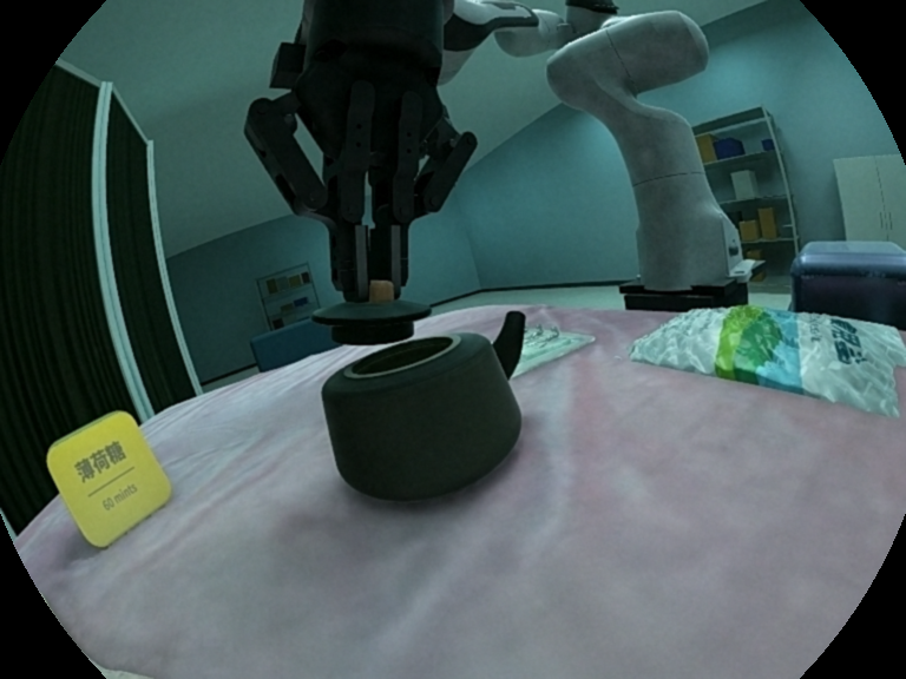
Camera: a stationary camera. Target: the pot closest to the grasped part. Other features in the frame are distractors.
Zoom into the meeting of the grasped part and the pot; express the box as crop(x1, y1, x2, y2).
crop(250, 230, 490, 470)
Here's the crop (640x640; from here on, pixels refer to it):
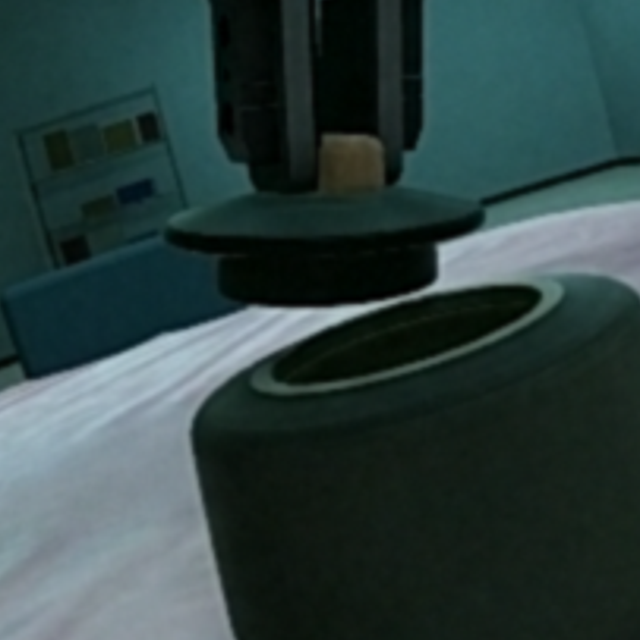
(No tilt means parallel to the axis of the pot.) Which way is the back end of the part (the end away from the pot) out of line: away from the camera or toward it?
Toward it
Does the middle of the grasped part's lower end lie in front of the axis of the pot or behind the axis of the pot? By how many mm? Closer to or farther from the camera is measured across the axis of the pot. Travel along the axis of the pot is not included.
Can't tell exactly from this view: somewhere between 1.0 mm behind and 13.0 mm behind. A closer look or another angle would help.
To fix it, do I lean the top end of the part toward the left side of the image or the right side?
Left side
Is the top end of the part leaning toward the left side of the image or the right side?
Right side
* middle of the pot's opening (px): (404, 329)
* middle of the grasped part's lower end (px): (327, 280)
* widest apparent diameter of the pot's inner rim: 284 px
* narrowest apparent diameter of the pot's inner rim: 60 px
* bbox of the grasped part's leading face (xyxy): [216, 258, 438, 308]
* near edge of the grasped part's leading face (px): (328, 308)
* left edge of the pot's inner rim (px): (269, 371)
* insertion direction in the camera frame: [0.25, 0.94, 0.21]
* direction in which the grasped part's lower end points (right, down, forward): [0.00, 0.97, 0.23]
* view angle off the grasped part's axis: 78°
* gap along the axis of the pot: 11.0 mm
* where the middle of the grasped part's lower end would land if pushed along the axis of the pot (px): (344, 335)
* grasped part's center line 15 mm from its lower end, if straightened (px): (304, 204)
